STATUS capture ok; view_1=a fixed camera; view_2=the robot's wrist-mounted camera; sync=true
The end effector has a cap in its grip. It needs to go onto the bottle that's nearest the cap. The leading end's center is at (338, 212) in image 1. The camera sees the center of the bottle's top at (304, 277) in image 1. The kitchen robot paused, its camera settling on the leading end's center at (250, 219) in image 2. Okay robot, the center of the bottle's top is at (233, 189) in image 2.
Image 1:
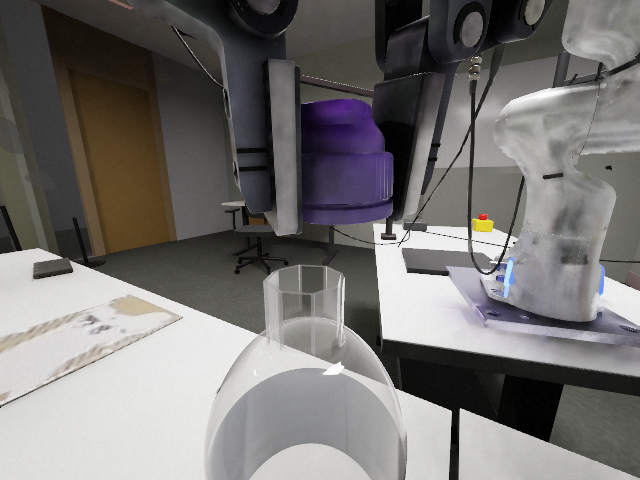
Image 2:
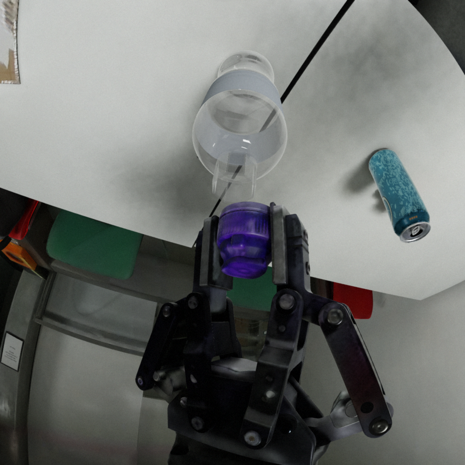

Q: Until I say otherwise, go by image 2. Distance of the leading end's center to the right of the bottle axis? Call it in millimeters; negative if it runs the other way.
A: 10

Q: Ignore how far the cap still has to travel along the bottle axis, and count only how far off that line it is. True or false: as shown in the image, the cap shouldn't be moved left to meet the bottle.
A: False

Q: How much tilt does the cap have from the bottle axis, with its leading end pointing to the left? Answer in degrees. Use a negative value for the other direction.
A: -2

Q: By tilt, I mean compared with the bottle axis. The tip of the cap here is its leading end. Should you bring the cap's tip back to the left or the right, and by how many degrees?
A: The left, 2°

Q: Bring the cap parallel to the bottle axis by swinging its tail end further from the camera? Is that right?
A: no

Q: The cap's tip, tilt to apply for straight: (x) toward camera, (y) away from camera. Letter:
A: y

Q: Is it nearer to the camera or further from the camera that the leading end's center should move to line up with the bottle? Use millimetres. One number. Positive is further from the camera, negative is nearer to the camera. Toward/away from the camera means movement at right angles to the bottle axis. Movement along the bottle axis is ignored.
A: 1
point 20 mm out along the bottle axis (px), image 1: (304, 216)
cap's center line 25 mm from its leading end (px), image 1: (336, 122)
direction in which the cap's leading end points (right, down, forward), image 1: [0.04, 0.95, 0.32]
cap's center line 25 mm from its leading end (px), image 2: (246, 264)
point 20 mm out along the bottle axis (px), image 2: (230, 216)
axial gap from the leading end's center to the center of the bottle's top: 22 mm
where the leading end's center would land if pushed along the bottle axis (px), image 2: (251, 189)
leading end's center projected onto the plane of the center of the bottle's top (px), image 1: (336, 277)

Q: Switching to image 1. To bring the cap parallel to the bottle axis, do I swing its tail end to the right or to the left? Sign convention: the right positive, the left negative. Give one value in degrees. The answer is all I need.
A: 2

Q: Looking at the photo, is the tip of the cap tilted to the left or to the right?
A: To the right.
